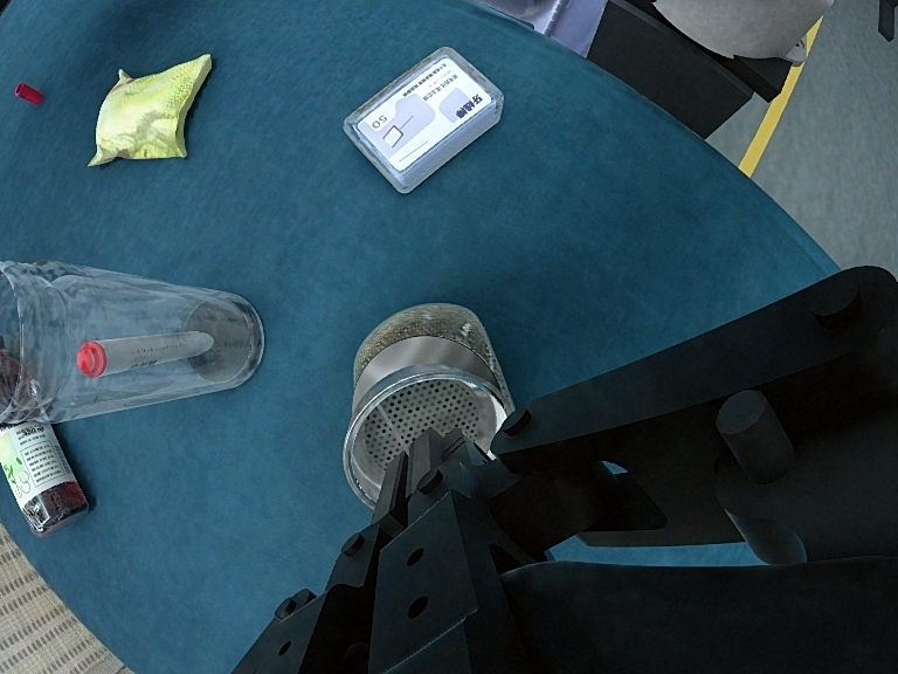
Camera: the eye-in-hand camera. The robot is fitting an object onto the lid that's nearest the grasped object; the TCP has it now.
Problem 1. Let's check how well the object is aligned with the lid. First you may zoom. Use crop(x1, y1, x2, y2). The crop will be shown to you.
crop(270, 260, 580, 570)
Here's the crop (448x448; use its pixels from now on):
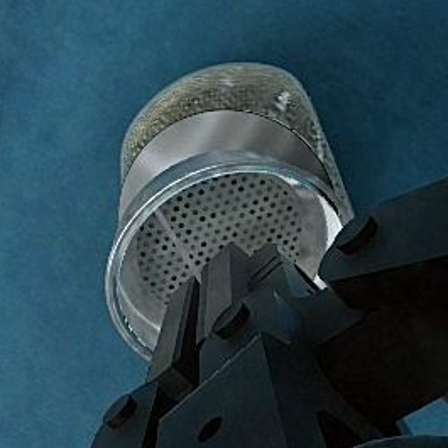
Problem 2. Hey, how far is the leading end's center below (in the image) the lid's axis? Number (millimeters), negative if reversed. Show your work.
Leading end at (221, 246), lid at (225, 221)
Gap along the axis ≈ 46.3 mm
Pushed straight on, it lands at (240, 213)
Its miss has a component of 8.0 px toward the top of the picture
Scale that way ≈ 3.48 px/mm
Offset = 8.0 / 3.48 = 2.3 mm
So: -2.3
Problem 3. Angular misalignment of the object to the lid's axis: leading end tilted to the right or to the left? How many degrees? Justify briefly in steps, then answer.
Leading end at (221, 246)
10 mm back along its center line: (232, 270)
If it were straight, that would be at (215, 256)
The difference has a component of 16.7 px to the right
At about 5.02 px/mm, that's 16.7 / 5.02 = 3.3 mm
Its tail end leans asin(3.3 / 10) = 19° that way, so its leading end points to the left
So: Left, 19 degrees
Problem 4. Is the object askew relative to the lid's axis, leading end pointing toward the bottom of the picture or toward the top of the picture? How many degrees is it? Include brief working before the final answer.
Leading end at (221, 246)
10 mm back along its center line: (232, 270)
If it were straight, that would be at (215, 256)
The difference has a component of 15.4 px toward the bottom of the picture
At about 4.88 px/mm, that's 15.4 / 4.88 = 3.2 mm
Its tail end leans asin(3.2 / 10) = 19° that way, so its leading end points toward the top of the picture
So: Up, 19 degrees
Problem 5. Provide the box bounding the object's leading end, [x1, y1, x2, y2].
[117, 150, 318, 328]
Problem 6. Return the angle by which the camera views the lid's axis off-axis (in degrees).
11 degrees
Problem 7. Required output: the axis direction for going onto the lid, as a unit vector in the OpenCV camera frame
[0.06, 0.00, 1.00]
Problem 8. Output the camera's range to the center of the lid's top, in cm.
18.5 cm
